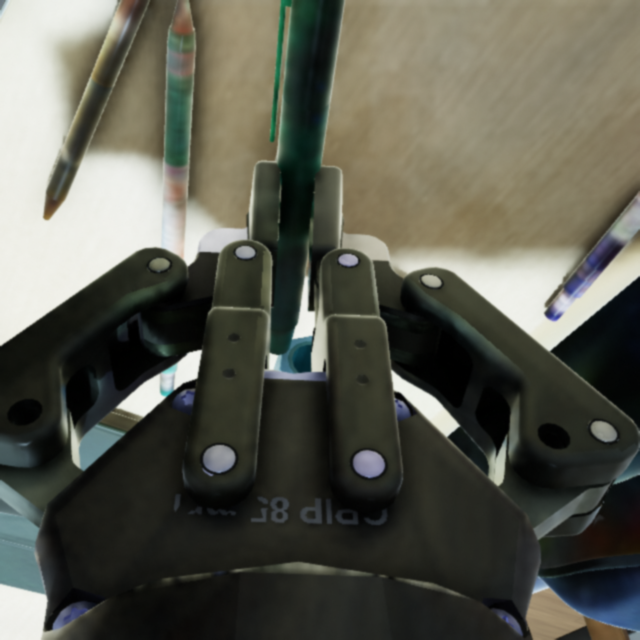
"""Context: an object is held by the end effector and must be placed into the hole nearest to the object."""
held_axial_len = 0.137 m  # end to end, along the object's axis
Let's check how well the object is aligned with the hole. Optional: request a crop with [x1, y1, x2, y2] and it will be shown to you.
[150, 210, 350, 410]
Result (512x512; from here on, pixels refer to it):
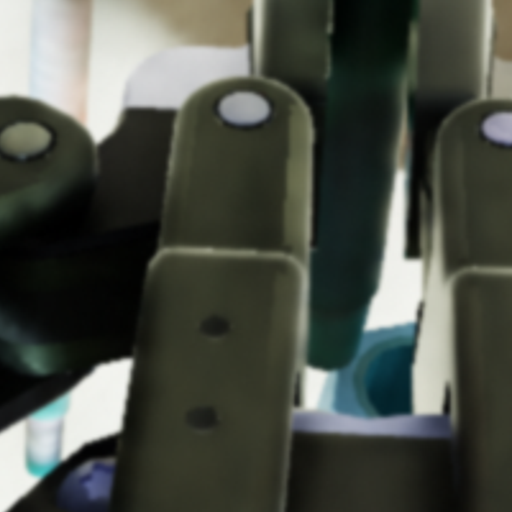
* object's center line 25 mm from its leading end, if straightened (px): x=371, y=212
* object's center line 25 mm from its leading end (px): x=341, y=218
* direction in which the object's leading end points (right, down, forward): [-0.12, 0.66, 0.74]
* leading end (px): x=326, y=346
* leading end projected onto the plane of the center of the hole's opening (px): x=318, y=371
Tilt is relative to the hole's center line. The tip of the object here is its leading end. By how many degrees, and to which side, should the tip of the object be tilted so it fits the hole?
7.3° to the left
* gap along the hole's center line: 5.0 mm
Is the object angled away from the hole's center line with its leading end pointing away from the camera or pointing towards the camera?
away
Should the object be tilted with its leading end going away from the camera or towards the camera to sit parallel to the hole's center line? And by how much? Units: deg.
5.9 deg towards
